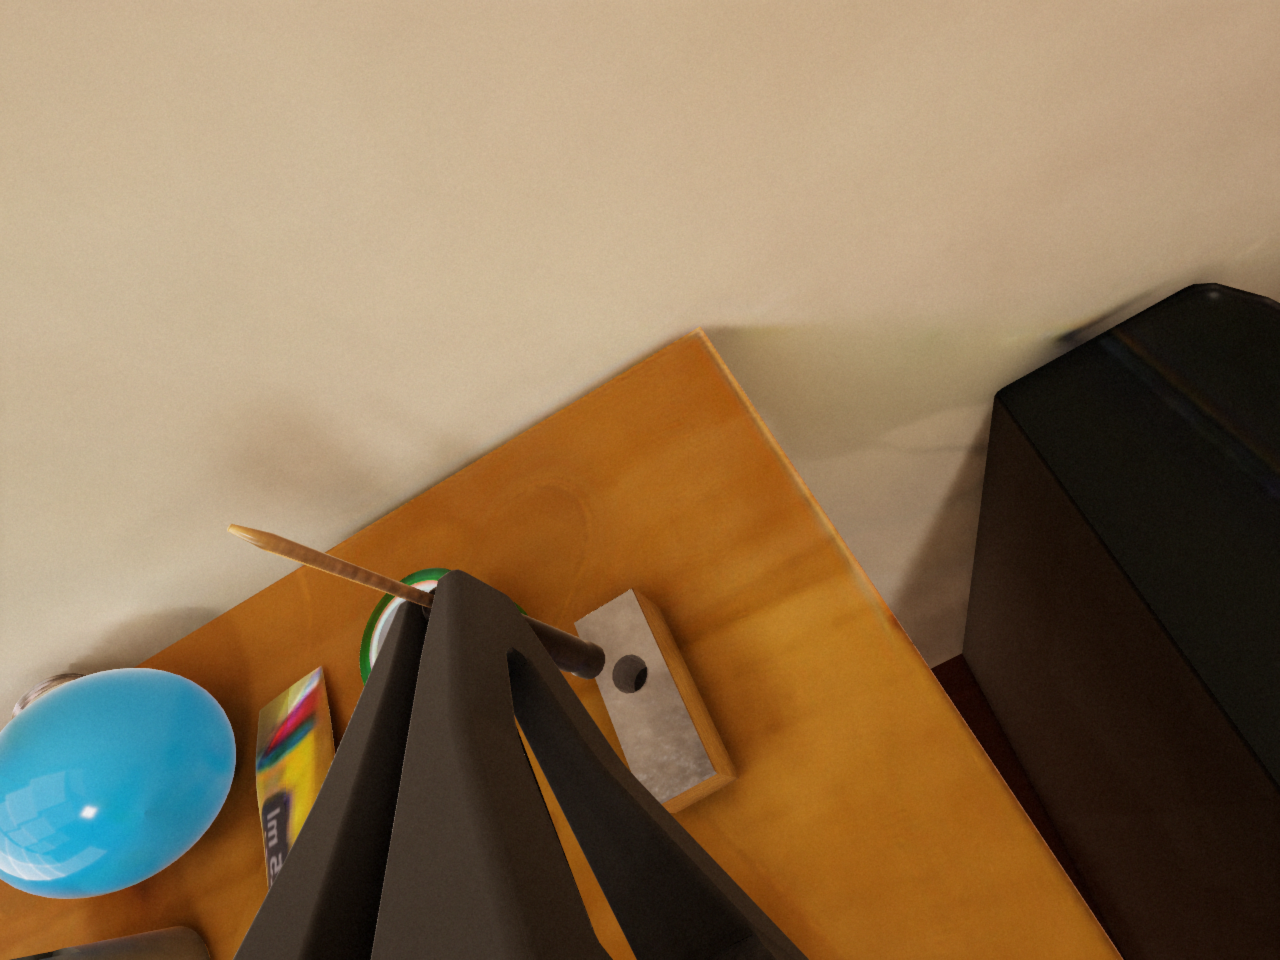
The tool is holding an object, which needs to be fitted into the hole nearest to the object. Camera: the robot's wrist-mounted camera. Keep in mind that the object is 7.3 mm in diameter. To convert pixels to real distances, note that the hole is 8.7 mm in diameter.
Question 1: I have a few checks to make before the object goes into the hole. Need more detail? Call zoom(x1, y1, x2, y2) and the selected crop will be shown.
zoom(530, 600, 690, 760)
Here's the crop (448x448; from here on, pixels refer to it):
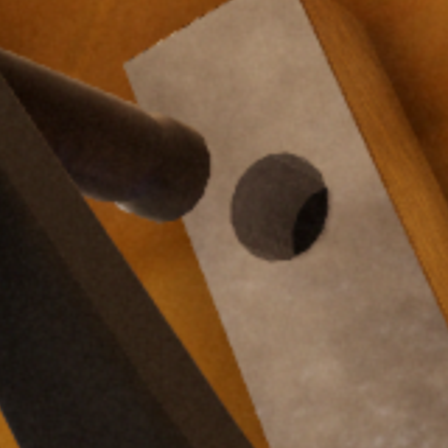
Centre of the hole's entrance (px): (279, 206)
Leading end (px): (173, 173)
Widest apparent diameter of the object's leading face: 103 px
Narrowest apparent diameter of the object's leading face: 81 px
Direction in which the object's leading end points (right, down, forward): [0.47, 0.41, 0.78]

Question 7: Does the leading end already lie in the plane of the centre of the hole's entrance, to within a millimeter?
No
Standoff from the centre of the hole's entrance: 19.1 mm
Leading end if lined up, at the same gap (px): (180, 159)
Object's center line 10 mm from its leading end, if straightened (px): (111, 145)

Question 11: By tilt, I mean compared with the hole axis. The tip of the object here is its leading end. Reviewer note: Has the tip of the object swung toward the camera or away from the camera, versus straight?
The tip has swung 6° toward the camera.

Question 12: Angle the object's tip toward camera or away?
away

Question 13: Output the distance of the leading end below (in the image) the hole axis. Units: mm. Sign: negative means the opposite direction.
1.1

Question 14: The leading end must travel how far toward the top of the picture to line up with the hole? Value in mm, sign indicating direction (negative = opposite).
1.1
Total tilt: 6°
